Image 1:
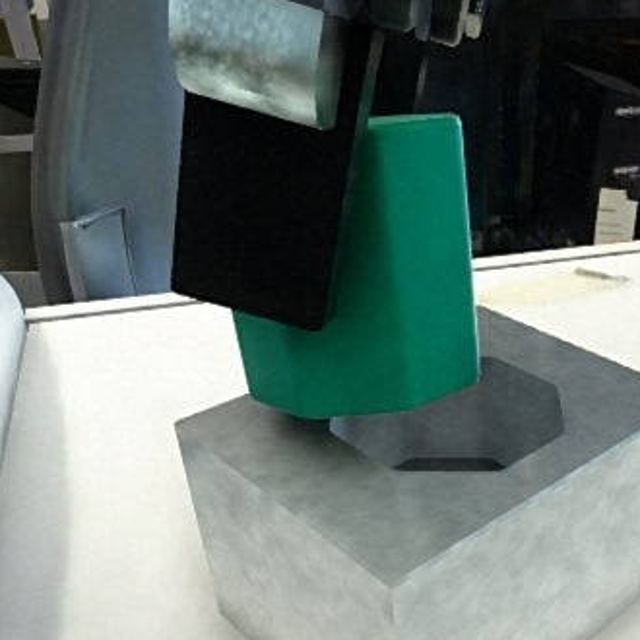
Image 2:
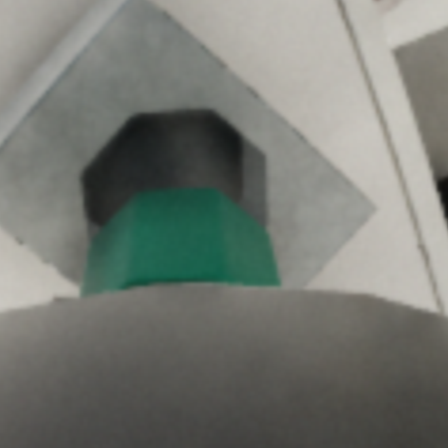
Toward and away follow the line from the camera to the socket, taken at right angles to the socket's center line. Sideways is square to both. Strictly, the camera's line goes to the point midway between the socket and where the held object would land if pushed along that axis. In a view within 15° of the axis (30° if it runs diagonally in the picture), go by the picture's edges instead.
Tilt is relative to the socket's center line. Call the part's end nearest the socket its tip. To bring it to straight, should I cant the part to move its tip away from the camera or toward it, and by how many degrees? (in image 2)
Tip away from the camera, 2°

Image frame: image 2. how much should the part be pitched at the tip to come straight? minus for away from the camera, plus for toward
-2°

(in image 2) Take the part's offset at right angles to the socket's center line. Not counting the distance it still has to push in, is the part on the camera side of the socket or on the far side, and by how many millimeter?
On the far side, 13 mm.

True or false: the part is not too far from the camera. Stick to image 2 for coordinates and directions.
False

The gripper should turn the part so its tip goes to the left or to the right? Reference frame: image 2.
So the tip goes to the left.
